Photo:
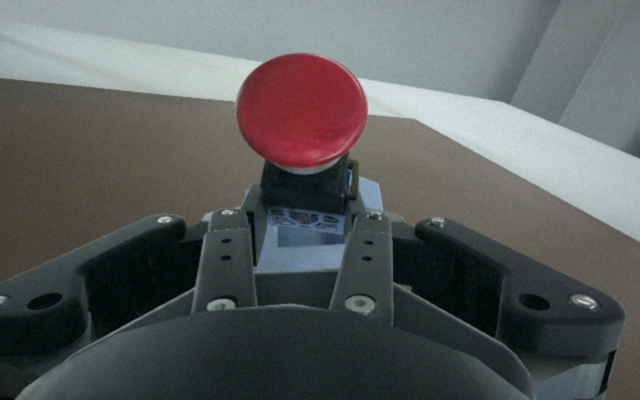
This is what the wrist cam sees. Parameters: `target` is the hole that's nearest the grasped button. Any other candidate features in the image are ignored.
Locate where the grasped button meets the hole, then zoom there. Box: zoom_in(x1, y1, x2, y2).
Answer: zoom_in(180, 0, 560, 380)
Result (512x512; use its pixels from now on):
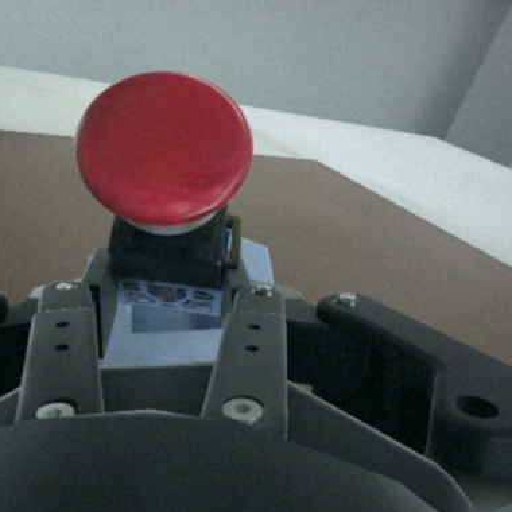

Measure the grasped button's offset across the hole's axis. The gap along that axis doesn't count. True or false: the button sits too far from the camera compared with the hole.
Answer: False

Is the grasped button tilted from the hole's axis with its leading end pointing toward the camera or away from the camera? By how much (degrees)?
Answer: Away, 10°

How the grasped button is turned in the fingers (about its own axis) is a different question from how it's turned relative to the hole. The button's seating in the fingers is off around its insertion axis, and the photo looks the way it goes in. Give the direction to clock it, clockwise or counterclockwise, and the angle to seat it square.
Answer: counterclockwise, 10°

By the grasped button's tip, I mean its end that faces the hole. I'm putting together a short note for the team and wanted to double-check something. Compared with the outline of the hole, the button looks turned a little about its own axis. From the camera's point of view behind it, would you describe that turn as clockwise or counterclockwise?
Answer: Clockwise

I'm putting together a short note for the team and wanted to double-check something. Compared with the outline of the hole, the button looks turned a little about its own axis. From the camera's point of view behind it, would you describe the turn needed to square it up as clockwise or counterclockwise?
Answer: Counterclockwise

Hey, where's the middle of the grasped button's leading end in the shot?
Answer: (173, 280)

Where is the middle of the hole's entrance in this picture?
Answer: (179, 295)

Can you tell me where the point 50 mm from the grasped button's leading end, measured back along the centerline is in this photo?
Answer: (164, 205)

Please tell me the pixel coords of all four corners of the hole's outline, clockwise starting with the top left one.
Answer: (125, 265), (231, 259), (238, 327), (123, 334)

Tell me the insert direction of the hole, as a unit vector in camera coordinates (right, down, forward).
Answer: [0.03, 0.57, 0.82]

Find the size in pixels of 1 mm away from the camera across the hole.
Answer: 2.2

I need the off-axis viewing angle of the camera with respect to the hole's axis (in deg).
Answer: 32°

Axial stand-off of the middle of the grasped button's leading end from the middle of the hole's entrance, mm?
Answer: 15.1 mm

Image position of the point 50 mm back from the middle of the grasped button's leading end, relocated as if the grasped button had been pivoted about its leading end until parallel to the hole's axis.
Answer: (163, 179)

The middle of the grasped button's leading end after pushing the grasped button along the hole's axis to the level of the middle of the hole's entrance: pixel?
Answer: (176, 303)
